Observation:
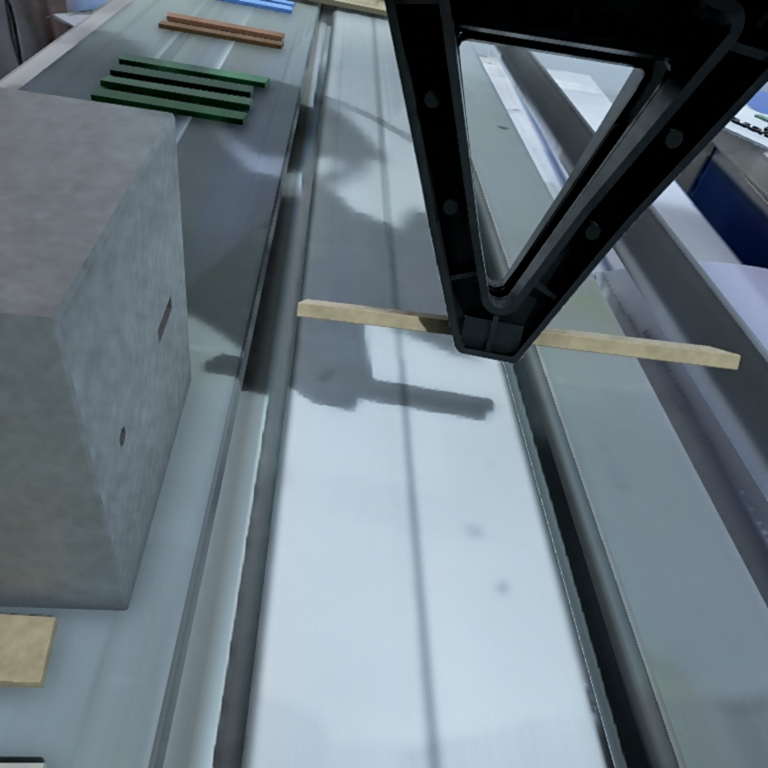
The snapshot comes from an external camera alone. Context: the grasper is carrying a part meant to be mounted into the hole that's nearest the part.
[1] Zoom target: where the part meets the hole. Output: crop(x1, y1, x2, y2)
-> crop(10, 40, 480, 510)
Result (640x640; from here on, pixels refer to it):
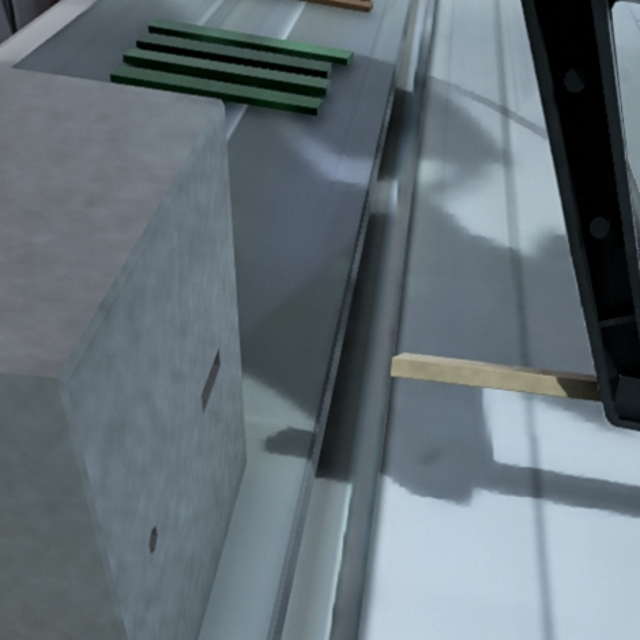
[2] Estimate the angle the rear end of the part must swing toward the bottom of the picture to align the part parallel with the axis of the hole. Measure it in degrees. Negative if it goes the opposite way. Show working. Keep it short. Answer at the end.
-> Leading end at [394, 363]
30 mm back along its center line: [578, 385]
If it were straight, that would be at [574, 383]
The difference has a component of 2.7 px toward the bottom of the picture
At about 6.14 px/mm, that's 2.7 / 6.14 = 0.4 mm
Its rear end leans asin(0.4 / 30) = 1° that way, so its leading end points toward the top of the picture
Final answer: -1
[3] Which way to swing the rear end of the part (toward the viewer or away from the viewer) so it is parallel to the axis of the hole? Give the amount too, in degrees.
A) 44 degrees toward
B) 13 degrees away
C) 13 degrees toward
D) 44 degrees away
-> B
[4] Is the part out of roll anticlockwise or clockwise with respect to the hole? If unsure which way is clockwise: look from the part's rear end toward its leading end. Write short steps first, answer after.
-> Across its leading end, its midline runs from [394, 372] to [395, 354]
Matched to the hole, that would run from [395, 371] to [394, 356]
So it's rolled about 31° clockwise
Final answer: clockwise
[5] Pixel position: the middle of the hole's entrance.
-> [211, 379]
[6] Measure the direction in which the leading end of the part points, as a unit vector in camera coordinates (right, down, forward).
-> [-0.99, -0.13, 0.08]
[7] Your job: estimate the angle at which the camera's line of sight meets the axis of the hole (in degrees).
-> 78 degrees
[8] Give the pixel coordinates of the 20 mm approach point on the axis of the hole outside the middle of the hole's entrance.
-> [336, 392]
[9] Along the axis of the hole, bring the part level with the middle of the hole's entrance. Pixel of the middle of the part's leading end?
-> [209, 343]
